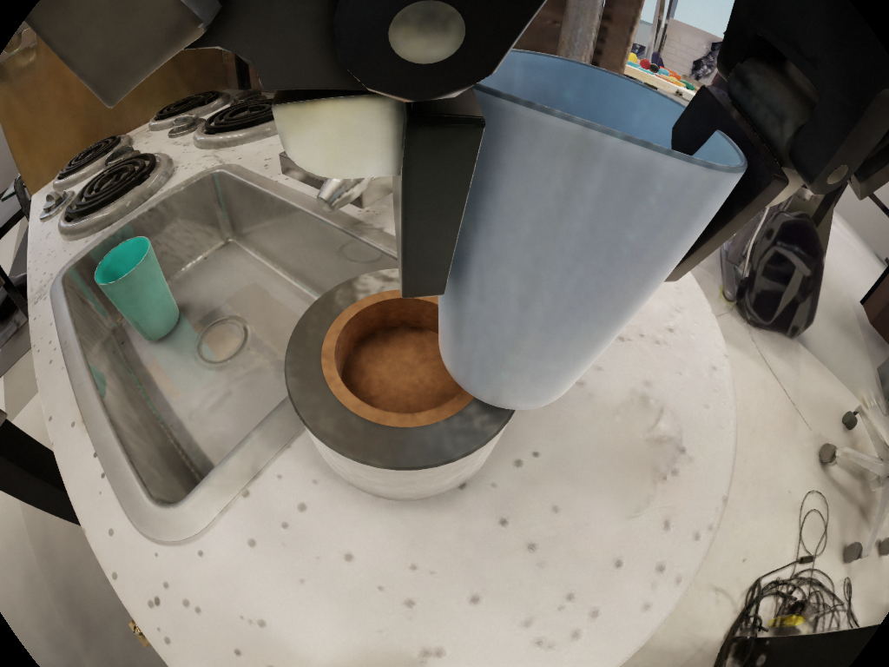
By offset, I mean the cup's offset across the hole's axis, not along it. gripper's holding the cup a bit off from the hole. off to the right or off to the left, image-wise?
to the right

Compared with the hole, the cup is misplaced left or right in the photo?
Right

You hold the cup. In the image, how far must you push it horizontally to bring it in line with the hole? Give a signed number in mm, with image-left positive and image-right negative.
+28 mm

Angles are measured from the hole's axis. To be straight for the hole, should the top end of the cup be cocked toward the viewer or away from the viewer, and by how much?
Away from the viewer, 2°

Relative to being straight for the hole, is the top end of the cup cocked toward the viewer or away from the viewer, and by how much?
Toward the viewer, 2°

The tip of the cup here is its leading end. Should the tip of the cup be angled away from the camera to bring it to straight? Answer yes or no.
no
